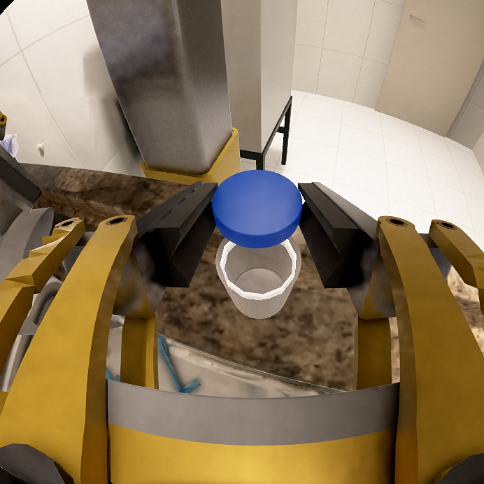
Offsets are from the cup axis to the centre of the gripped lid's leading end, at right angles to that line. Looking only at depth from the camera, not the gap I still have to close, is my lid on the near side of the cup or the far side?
It's on the far side.
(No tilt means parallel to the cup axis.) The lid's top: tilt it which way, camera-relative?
Toward the camera.
